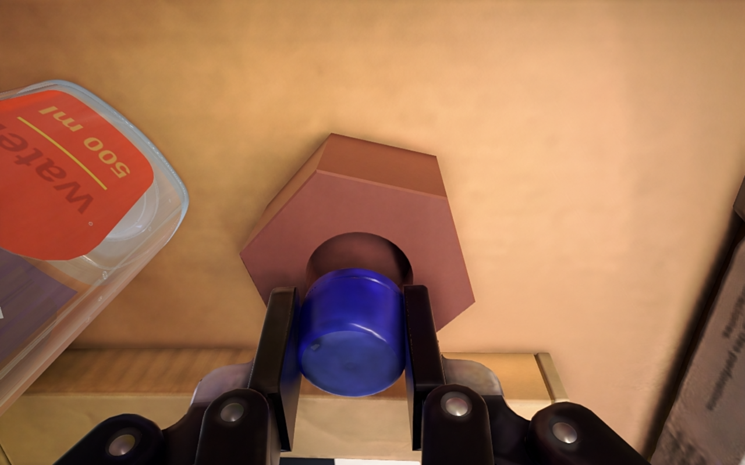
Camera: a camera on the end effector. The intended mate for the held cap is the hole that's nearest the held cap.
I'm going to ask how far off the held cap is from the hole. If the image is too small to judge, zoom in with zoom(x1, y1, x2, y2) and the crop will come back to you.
zoom(260, 180, 470, 390)
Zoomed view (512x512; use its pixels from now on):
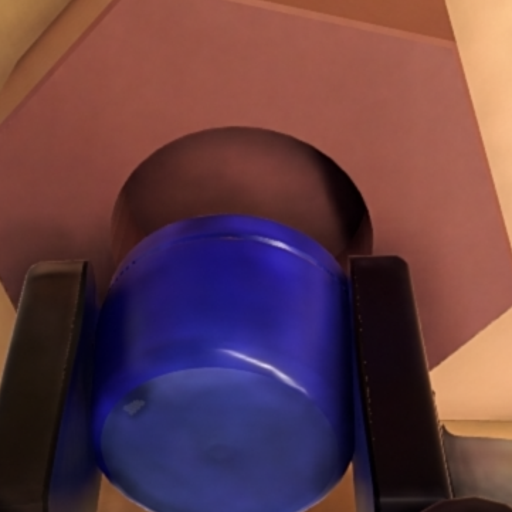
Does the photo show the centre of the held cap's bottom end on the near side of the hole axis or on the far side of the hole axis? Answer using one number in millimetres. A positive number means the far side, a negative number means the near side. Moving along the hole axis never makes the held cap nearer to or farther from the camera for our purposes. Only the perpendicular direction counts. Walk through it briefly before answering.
Leading end at (232, 307), hole at (241, 243)
Gap along the axis ≈ 5.1 mm
Pushed straight in, it lands at (235, 282)
Its miss has a component of 39.6 px to the far side
Scale that way ≈ 6.81 px/mm
Offset = 39.6 / 6.81 = 5.8 mm
Final answer: 5.8
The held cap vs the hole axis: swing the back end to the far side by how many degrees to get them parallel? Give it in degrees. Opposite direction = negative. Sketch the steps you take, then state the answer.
Leading end at (232, 307)
20 mm back along its center line: (220, 439)
If it were straight, that would be at (219, 423)
The difference has a component of 16.3 px to the far side
At about 7.31 px/mm, that's 16.3 / 7.31 = 2.2 mm
Its back end leans asin(2.2 / 20) = 6° that way, so its leading end points to the near side
Final answer: -6
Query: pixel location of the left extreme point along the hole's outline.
(109, 228)
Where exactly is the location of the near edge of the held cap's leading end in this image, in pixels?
(243, 210)
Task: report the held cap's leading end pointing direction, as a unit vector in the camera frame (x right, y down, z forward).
[0.03, -0.56, 0.83]
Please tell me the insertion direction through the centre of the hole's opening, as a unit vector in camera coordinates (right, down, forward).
[0.04, -0.46, 0.89]
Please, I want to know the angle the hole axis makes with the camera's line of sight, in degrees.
34
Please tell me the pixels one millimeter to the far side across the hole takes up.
6.9
